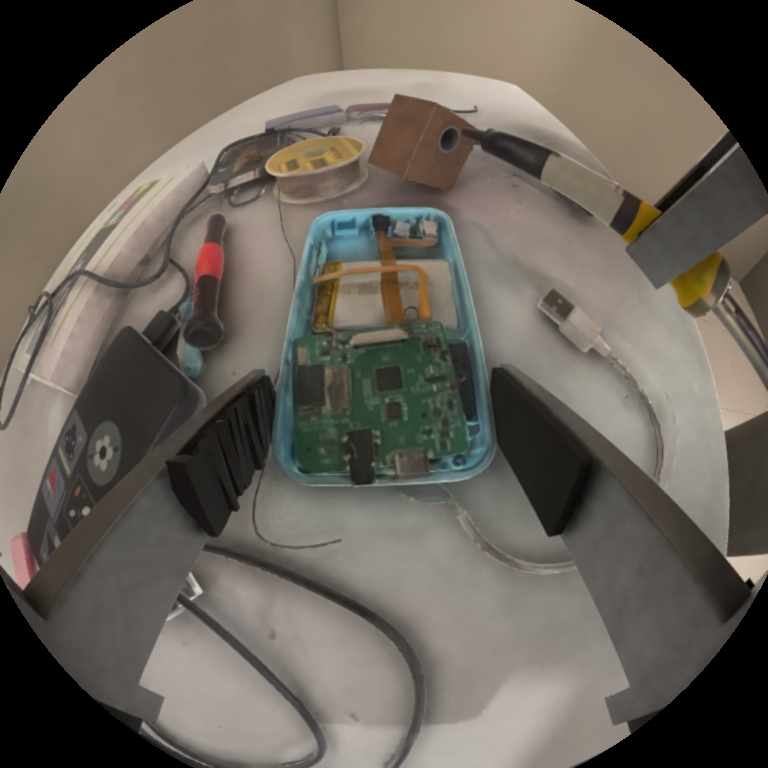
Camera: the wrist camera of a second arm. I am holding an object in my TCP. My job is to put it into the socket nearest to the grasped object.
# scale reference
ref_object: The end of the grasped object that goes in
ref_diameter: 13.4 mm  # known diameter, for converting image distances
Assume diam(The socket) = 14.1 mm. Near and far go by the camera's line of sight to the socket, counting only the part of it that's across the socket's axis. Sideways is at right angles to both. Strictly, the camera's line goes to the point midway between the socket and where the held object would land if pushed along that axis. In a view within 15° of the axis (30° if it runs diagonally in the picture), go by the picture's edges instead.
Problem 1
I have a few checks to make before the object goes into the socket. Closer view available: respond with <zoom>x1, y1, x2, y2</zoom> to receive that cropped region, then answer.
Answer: <zoom>390, 20, 570, 200</zoom>
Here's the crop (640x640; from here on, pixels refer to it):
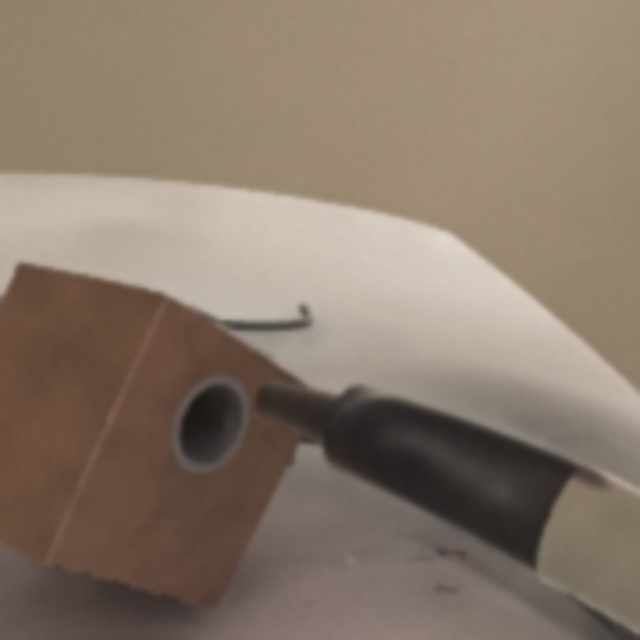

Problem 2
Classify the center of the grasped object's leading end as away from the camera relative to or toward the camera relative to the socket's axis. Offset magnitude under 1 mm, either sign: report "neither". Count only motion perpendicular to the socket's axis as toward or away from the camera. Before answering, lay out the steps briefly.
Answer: Leading end at (267, 398), socket at (211, 424)
Gap along the axis ≈ 10.6 mm
Pushed straight in, it lands at (209, 377)
Its miss has a component of 19.6 px toward the camera
Scale that way ≈ 4.27 px/mm
Offset = 19.6 / 4.27 = 4.6 mm
So: Toward

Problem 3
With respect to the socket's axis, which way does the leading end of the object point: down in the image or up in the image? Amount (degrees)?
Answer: Down, 3°

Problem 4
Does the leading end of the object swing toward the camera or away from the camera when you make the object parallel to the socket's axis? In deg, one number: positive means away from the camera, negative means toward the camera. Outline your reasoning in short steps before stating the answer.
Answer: Leading end at (267, 398)
30 mm back along its center line: (462, 472)
If it were straight, that would be at (449, 477)
The difference has a component of 10.6 px away from the camera
At about 3.5 px/mm, that's 10.6 / 3.5 = 3.0 mm
Its rear end leans asin(3.0 / 30) = 6° that way, so its leading end points toward the camera
So: 6

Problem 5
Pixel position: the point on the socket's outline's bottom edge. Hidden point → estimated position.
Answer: (196, 464)

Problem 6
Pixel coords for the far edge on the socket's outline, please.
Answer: (238, 434)

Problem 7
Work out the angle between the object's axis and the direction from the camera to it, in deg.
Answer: 61°

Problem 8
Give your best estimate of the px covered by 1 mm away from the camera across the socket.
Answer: 4.2

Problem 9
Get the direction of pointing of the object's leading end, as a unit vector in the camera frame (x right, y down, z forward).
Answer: [-0.71, -0.63, 0.31]

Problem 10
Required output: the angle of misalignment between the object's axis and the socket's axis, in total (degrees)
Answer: 6°
